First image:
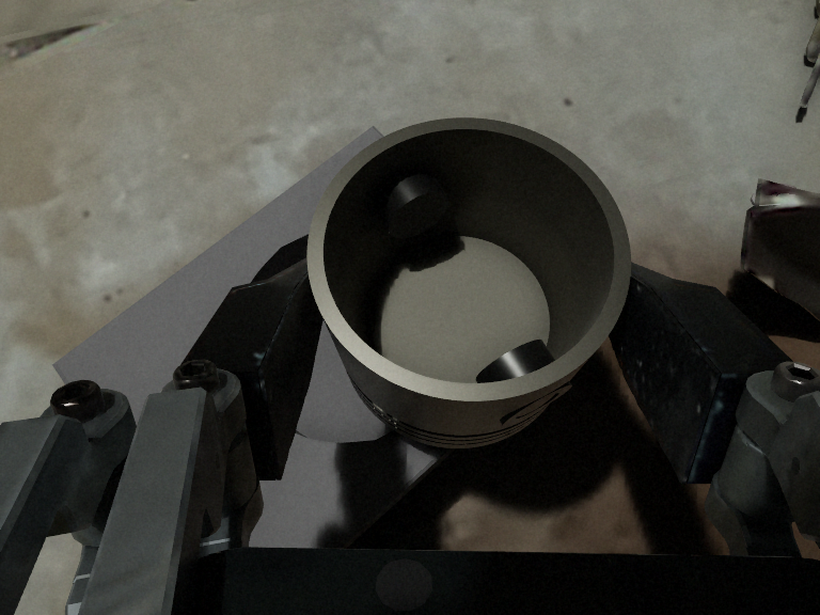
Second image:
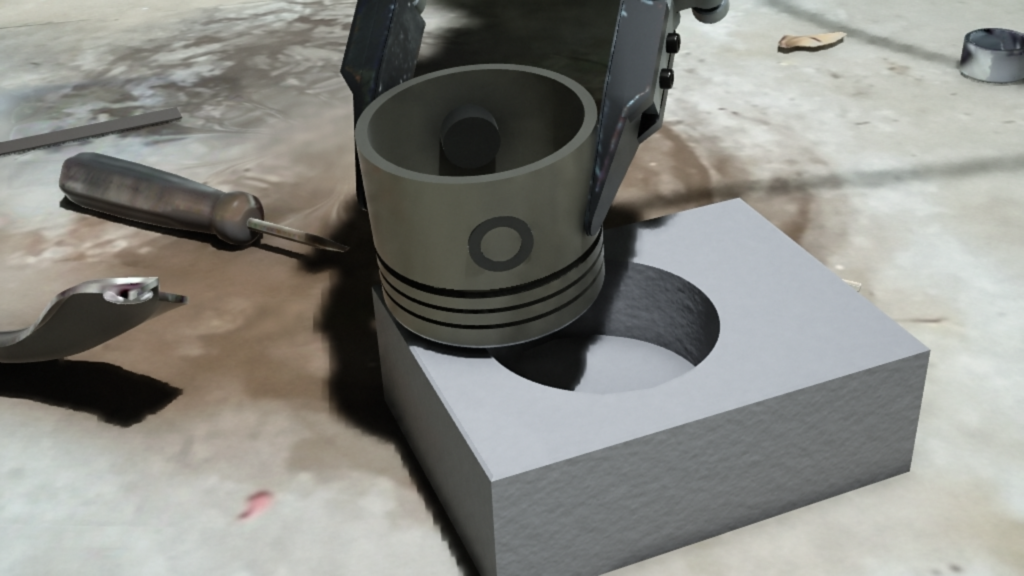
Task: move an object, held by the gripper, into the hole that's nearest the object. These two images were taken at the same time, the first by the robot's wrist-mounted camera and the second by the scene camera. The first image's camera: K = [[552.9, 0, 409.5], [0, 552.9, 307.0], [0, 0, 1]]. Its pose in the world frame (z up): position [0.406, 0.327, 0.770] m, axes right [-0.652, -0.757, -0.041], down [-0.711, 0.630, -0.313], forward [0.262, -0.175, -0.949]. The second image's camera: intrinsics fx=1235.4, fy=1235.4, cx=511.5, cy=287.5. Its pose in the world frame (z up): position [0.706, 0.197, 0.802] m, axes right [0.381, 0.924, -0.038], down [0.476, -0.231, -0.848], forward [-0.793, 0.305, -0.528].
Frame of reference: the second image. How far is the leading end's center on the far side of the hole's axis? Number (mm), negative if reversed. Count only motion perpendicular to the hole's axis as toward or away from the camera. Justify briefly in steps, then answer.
The second image: leading end at [493, 278], hole at [598, 320]
The first image: leading end at [454, 335], hole at [345, 327]
Let g be the gap along the axis, d the offset away from the second image's camera, and s the offset to the right in the second image
s ≈ -28.2 mm
In the second image it looks 11.6 mm out along the axis: 0.83 g + 0.55 d + 0.03 s = 11.6
In the first image it looks -16.0 mm out along the axis: 0.32 g - 0.93 d + 0.19 s = -16.0
Solving: g = 6.0 mm, d = 13.5 mm
Answer: 13.5
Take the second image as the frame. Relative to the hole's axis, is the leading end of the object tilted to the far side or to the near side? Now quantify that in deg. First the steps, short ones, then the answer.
If it were straight, the object would be seen about 59° from end-on
It's seen about 54° from end-on
Its tail end leans 59 - 54 = 5° to the near side, so its leading end points to the far side
Answer: far side, 5°
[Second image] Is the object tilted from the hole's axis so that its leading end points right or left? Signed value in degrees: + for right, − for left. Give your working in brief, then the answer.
Leading end at [493, 278]
50 mm back along its center line: [475, 119]
If it were straight, that would be at [484, 111]
The difference has a component of 8.8 px left
At about 3.94 px/mm, that's 8.8 / 3.94 = 2.2 mm
Its tail end leans asin(2.2 / 50) = 3° that way, so its leading end points right
Answer: 3
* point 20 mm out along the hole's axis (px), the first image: [333, 305]
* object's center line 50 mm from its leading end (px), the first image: [467, 243]
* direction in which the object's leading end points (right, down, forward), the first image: [0.02, 0.40, 0.92]
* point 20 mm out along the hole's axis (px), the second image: [598, 256]
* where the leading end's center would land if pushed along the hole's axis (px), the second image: [494, 296]
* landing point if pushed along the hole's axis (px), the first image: [453, 340]
